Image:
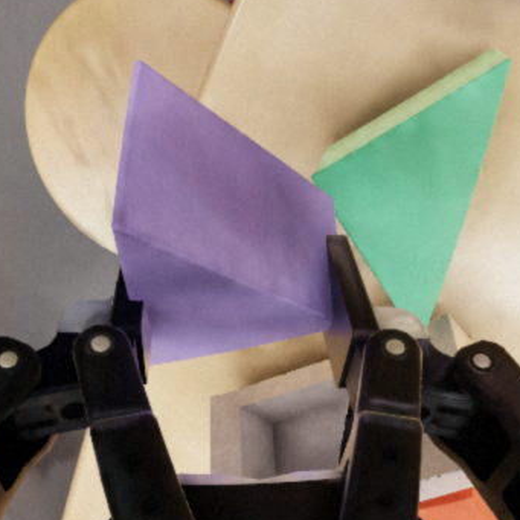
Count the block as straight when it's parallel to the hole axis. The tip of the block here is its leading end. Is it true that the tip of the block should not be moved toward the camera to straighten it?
No

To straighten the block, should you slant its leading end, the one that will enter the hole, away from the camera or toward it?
toward

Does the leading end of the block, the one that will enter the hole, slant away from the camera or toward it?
away

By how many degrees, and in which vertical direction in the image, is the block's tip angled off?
11° up

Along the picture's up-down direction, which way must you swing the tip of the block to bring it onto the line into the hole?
Downward

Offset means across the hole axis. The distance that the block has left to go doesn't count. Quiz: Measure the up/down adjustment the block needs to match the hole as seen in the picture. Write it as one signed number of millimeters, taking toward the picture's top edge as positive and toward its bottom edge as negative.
-24.8 mm

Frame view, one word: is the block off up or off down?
up

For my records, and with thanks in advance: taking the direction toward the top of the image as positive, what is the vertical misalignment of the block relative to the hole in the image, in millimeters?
+24.8 mm

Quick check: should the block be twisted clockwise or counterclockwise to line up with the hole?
counterclockwise

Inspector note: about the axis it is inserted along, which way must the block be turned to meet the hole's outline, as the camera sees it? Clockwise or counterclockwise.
counterclockwise
